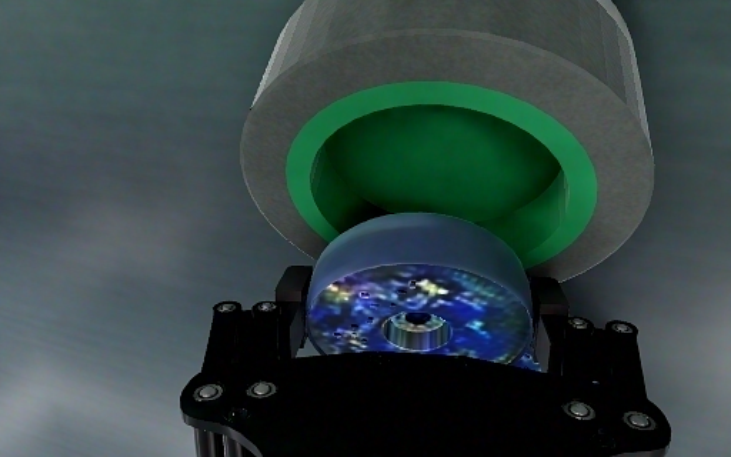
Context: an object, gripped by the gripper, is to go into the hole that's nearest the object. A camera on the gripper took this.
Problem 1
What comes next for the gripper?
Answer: Swing the object's back end 5 degrees left and 7 degrees away from the camera, pivoting on its leading end. Move the object 2 mm right and 34 mm towards the camera. Then push it straight in.
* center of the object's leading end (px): [418, 278]
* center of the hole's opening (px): [434, 201]
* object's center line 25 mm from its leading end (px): [416, 349]
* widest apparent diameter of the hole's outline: 260 px
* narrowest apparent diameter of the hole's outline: 163 px
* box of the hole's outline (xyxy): [309, 104, 567, 269]
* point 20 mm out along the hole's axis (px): [427, 264]
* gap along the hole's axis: 4 mm
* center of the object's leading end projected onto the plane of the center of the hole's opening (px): [420, 267]
